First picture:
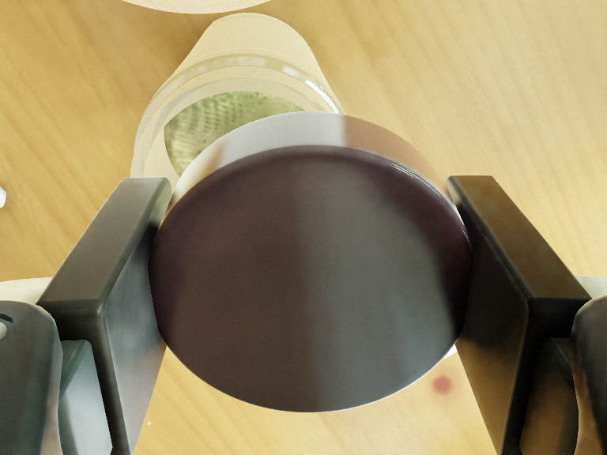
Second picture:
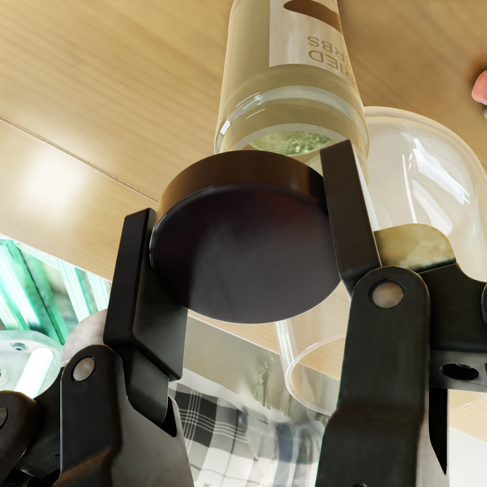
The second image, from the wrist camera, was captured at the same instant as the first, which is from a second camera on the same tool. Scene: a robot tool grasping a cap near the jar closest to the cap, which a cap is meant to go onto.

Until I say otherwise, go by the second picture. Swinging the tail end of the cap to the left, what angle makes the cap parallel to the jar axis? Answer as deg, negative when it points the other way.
1

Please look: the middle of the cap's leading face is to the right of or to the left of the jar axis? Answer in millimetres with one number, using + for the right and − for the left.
-10.4

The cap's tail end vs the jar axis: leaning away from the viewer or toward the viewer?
Toward

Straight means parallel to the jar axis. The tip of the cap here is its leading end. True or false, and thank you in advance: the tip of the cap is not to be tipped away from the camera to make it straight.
True
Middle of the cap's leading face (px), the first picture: [310, 251]
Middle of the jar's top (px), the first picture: [246, 192]
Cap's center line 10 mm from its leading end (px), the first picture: [311, 291]
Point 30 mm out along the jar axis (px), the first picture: [242, 282]
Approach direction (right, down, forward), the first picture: [-0.07, -0.43, 0.90]
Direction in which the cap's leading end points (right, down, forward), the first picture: [-0.01, -0.51, 0.86]
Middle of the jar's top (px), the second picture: [291, 185]
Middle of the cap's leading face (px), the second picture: [249, 228]
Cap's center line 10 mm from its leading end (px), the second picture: [248, 257]
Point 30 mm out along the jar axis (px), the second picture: [294, 280]
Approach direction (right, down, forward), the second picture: [0.04, -0.76, 0.64]
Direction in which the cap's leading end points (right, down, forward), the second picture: [0.02, -0.69, 0.73]
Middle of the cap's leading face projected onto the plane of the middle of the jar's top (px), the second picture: [251, 185]
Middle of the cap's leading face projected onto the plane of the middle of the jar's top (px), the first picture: [302, 211]

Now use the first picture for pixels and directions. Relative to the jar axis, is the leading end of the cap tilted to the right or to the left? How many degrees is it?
4° right
